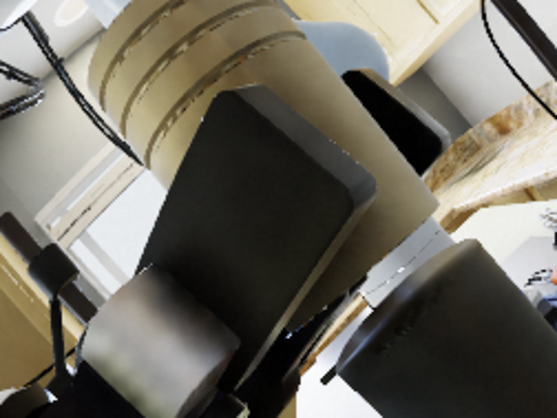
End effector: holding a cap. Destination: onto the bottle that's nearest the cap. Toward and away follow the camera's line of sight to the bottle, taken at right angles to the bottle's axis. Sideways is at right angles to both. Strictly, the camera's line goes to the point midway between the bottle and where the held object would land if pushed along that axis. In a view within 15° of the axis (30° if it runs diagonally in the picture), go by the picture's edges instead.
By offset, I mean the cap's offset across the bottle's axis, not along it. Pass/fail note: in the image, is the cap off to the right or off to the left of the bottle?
Off to the left
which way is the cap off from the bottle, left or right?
left
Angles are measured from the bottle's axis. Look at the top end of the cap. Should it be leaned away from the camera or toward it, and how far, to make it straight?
Toward the camera, 4 degrees
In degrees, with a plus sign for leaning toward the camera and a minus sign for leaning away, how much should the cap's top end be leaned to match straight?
+4°
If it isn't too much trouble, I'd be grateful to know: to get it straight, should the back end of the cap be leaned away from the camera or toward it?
Toward
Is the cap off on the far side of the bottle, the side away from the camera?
Yes
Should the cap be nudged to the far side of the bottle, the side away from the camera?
No
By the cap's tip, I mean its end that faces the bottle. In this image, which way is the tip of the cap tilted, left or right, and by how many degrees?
Left, 3 degrees
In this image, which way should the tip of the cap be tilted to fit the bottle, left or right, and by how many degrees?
Right, 3 degrees
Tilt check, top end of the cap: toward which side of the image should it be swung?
Left
